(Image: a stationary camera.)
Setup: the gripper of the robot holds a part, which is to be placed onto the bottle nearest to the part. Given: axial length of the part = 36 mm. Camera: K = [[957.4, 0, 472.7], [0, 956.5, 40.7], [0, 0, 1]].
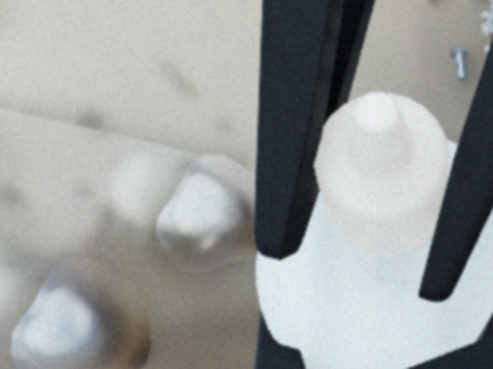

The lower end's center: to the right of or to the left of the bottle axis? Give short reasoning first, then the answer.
Lower end at [385, 192], bottle at [396, 213]
Gap along the axis ≈ 3.5 mm
Pushed straight on, it lands at [386, 200]
Its miss has a component of 10.3 px left
Scale that way ≈ 7.14 px/mm
Offset = 10.3 / 7.14 = 1.4 mm
Answer: Left

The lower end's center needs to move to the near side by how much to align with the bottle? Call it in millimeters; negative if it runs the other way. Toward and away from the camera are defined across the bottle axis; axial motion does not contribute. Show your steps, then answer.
Lower end at [385, 192], bottle at [396, 213]
Gap along the axis ≈ 3.5 mm
Pushed straight on, it lands at [386, 200]
Its miss has a component of 13.6 px to the far side
Scale that way ≈ 6.9 px/mm
Offset = 13.6 / 6.9 = 2.0 mm
Answer: +2.0

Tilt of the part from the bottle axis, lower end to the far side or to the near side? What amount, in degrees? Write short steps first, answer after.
Lower end at [385, 192]
30 mm back along its center line: [384, 133]
If it were straight, that would be at [383, 108]
The difference has a component of 25.3 px to the near side
At about 8.51 px/mm, that's 25.3 / 8.51 = 3.0 mm
Its top leans asin(3.0 / 30) = 6° that way, so its lower end points to the far side
Answer: Far side, 6°
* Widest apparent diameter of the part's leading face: 125 px
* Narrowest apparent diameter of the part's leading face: 122 px
